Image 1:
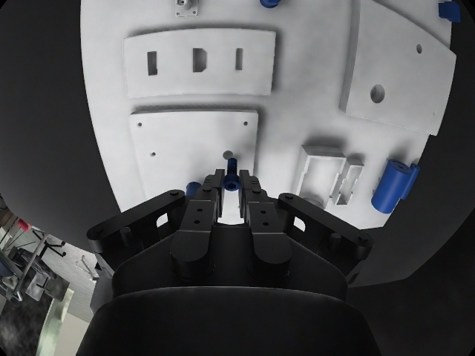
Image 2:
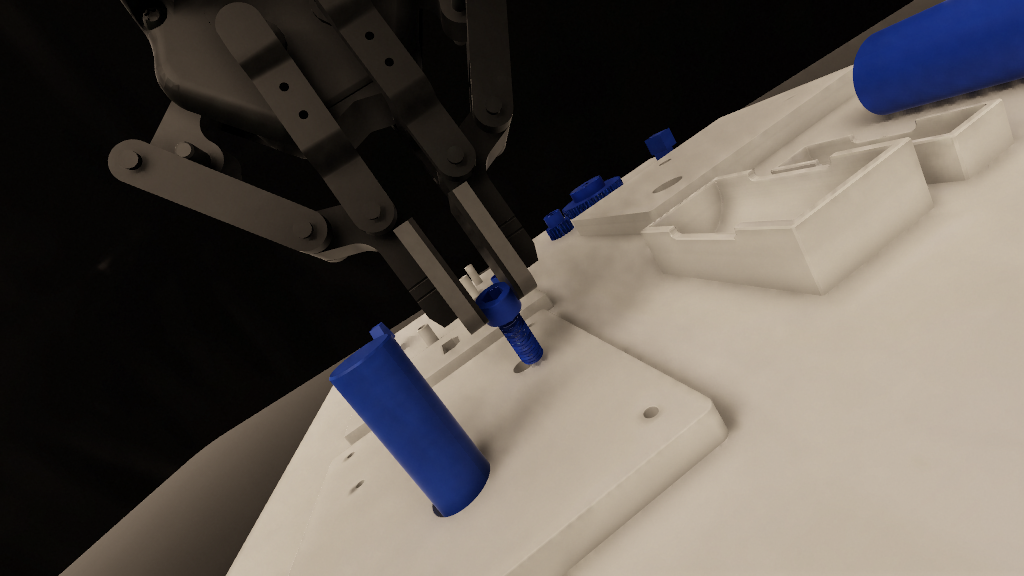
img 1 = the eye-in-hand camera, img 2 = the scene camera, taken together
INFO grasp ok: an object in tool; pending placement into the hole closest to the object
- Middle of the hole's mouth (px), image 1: x=228, y=155
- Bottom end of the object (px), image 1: x=232, y=160
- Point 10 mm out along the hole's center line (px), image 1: x=228, y=161
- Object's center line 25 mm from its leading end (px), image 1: x=231, y=183
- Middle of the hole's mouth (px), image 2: x=524, y=364
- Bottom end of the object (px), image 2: x=532, y=355
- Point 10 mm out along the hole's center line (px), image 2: x=509, y=341
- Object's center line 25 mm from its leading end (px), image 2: x=497, y=302
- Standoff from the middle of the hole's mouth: 2.4 mm
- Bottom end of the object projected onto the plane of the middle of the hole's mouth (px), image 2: x=536, y=361
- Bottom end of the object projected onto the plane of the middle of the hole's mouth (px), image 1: x=232, y=159

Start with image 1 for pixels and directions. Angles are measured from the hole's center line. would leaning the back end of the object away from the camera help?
no

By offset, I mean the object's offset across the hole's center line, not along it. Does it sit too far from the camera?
Yes.

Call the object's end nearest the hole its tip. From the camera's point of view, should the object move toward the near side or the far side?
Toward the near side.

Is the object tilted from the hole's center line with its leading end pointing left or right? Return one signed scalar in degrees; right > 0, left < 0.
1

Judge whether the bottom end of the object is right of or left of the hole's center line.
Right

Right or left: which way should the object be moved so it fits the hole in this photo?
left

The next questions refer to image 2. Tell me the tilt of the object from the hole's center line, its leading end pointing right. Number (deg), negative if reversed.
0
